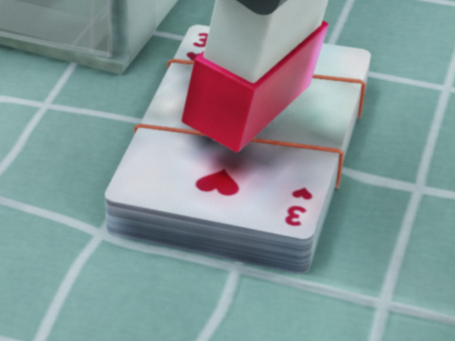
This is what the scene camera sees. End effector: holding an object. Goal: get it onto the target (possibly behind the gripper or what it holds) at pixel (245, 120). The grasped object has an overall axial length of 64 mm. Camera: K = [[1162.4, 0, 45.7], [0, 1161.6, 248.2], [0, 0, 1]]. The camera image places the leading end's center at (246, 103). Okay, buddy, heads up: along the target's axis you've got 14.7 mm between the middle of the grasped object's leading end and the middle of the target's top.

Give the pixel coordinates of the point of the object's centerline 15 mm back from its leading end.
(258, 58)

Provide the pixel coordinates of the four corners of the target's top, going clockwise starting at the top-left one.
(187, 22), (375, 50), (316, 242), (98, 198)

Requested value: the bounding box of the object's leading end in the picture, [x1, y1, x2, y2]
[179, 58, 310, 154]

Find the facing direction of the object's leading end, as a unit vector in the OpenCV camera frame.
[-0.08, 0.68, 0.73]

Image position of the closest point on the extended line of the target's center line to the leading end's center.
(247, 77)

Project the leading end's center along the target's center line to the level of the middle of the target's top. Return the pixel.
(244, 146)

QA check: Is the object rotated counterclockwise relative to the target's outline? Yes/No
No

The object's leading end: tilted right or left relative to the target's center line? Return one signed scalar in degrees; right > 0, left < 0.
-8.9

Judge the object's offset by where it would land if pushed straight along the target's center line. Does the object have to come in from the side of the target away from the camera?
No

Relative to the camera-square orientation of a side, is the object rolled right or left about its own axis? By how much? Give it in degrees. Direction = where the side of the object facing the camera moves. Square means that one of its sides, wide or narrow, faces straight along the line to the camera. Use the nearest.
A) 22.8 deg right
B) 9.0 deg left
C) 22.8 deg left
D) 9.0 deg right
C
